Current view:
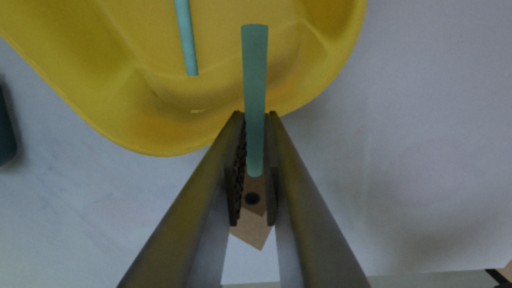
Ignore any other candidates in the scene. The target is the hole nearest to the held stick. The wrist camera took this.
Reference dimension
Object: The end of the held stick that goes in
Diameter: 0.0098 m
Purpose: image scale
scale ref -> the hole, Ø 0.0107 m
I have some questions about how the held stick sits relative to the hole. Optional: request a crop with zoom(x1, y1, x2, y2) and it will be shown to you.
zoom(170, 130, 310, 270)
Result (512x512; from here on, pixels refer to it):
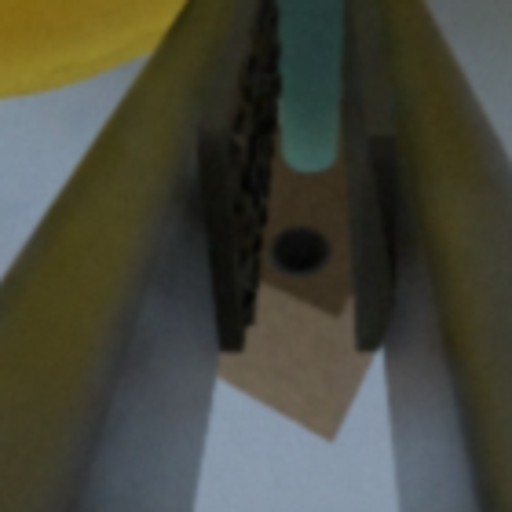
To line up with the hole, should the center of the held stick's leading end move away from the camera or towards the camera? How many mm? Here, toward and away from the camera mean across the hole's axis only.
9.2 mm away
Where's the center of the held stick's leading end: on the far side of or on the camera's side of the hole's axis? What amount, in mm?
9.2 mm to the camera's side
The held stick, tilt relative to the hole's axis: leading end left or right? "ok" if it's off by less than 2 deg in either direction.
ok
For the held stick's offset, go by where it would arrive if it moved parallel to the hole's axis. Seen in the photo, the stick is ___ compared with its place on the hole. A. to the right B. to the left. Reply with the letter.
A
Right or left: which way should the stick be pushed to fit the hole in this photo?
It should be pushed to the left.
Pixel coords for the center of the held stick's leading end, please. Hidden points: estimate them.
(310, 155)
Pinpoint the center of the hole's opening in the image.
(300, 250)
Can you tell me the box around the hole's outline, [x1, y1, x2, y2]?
[274, 231, 325, 270]
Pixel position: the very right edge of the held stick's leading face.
(337, 155)
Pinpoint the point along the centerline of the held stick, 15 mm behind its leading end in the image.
(309, 79)
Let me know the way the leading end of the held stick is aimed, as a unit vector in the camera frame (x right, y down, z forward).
[0.00, 0.87, 0.49]
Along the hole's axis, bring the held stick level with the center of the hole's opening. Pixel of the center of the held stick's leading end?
(308, 286)
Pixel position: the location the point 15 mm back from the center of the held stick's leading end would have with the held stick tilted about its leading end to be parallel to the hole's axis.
(311, 78)
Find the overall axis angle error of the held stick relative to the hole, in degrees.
2.1
